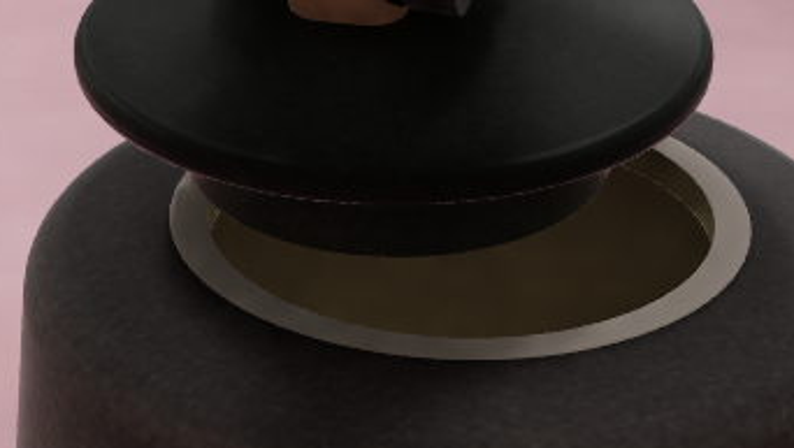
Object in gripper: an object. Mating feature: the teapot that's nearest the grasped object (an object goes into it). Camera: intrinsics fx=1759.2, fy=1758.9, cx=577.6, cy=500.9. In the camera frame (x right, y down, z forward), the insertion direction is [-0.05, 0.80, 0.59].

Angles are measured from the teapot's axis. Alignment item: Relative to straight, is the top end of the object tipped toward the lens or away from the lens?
The top end is tipped 3° toward the lens.
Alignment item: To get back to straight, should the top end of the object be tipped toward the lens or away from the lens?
The top end should be tipped 3° away from the lens.
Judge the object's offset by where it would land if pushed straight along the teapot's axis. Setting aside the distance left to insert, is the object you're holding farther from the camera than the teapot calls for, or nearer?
Farther
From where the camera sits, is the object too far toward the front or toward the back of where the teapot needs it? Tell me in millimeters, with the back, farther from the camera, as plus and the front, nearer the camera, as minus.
+2.1 mm
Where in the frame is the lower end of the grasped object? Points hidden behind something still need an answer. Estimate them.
(401, 149)
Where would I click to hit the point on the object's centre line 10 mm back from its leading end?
(399, 55)
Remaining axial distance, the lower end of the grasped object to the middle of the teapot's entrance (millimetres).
5.0 mm
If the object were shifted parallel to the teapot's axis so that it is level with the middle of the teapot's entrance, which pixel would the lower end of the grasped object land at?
(401, 194)
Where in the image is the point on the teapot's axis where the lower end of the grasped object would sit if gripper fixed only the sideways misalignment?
(464, 160)
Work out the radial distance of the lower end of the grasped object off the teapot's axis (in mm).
6.6 mm
